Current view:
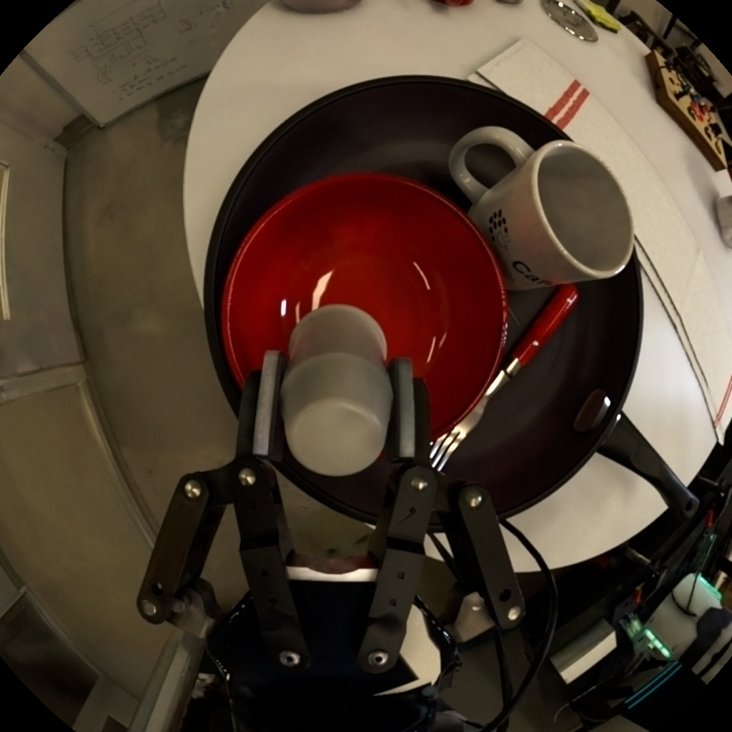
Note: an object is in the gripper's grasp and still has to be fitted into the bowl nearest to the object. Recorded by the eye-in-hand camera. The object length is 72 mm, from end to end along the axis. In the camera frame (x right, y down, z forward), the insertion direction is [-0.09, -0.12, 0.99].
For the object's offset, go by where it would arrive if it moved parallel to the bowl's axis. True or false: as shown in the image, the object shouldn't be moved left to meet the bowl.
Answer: True

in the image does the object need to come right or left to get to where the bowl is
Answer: right

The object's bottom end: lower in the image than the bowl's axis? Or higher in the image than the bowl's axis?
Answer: lower

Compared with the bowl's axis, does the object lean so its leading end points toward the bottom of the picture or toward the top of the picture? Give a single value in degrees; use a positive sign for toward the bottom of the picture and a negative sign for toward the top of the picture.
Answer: -17.2

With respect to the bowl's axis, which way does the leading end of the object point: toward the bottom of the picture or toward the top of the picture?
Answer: up

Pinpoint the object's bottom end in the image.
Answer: (337, 350)

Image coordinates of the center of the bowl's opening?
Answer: (372, 314)

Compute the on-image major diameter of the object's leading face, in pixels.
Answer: 95 px

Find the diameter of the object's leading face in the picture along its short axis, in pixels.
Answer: 88 px

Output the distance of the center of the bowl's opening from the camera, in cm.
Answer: 16.9 cm

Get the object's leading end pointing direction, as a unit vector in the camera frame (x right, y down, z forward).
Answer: [-0.07, -0.41, 0.91]

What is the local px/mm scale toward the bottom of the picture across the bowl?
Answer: 1.9

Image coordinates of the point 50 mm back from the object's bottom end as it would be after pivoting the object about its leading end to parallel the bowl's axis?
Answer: (338, 362)

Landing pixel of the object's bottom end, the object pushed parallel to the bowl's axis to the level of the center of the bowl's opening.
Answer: (337, 348)
